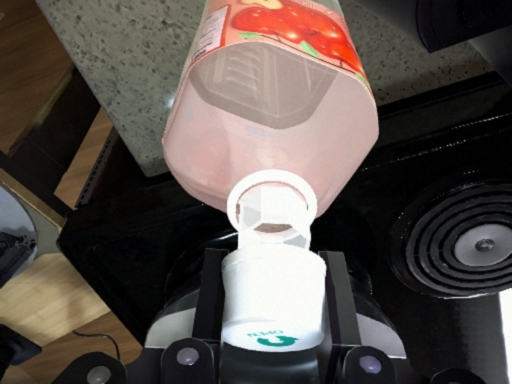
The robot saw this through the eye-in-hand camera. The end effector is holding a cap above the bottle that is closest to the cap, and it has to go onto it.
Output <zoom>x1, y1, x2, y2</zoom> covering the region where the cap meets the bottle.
<zoom>150, 150, 370, 370</zoom>
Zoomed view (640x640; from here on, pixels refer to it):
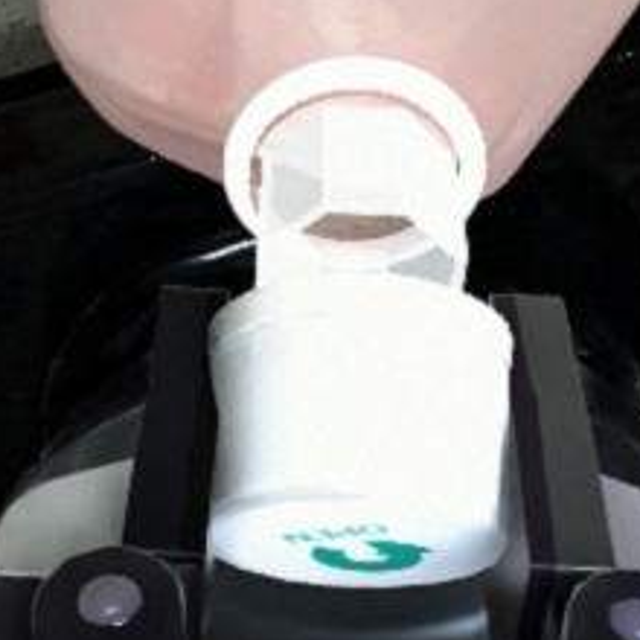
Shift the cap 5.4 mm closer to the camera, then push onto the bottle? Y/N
No. That move goes the wrong way. Tilt the cap's tail end 19 deg closer to the camera, pivoting on its leading end. Shift the cap 5.4 mm farther from the camera. Then guide it straight on.
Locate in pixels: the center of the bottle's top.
(359, 283)
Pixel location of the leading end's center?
(359, 339)
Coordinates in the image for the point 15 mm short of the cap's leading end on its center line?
(358, 481)
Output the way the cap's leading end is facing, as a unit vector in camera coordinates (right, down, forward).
[0.03, -0.83, 0.55]
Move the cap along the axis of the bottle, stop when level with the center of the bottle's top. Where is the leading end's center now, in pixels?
(357, 248)
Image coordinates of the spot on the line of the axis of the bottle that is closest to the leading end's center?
(361, 375)
